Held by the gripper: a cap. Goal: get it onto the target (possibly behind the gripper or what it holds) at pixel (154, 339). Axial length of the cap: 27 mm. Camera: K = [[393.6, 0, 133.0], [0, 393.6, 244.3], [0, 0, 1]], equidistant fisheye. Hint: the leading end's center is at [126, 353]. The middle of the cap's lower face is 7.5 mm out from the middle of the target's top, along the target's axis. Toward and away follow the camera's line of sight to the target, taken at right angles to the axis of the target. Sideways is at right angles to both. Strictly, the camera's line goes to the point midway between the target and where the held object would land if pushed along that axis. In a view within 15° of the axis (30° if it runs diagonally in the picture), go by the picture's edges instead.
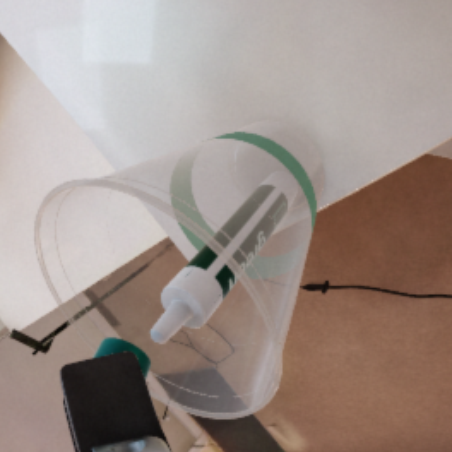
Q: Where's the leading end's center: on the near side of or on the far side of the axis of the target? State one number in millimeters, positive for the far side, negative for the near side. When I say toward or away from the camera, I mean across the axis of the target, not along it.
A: 5.2
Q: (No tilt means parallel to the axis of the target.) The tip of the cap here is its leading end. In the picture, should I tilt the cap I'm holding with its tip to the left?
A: No
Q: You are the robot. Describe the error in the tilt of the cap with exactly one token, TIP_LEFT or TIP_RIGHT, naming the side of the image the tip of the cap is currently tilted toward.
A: TIP_LEFT
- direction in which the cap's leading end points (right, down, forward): [0.35, -0.69, 0.63]
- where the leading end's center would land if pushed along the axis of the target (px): [140, 337]
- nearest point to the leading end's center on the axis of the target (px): [140, 356]
